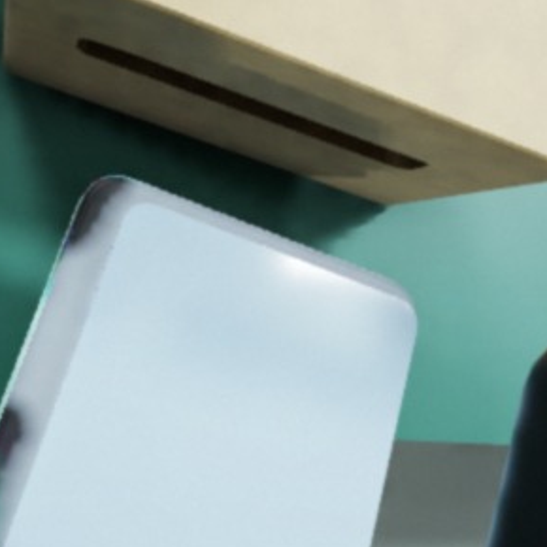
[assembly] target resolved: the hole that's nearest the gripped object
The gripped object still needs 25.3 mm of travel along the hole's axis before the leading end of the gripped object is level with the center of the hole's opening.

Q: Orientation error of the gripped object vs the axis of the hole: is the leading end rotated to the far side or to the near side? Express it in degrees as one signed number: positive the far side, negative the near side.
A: +8
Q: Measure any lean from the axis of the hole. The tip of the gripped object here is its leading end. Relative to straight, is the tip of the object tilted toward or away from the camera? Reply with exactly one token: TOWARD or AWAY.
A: AWAY
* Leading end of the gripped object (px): (263, 231)
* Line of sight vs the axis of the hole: 74°
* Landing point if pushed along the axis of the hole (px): (294, 122)
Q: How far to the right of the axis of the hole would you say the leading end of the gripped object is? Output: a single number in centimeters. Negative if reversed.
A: +0.9
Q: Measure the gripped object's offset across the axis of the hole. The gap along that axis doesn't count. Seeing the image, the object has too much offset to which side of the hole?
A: The right
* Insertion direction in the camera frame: [0.27, -0.94, 0.22]
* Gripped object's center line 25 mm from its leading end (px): (229, 346)
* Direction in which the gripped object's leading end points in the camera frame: [0.28, -0.89, 0.35]
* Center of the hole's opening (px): (257, 108)
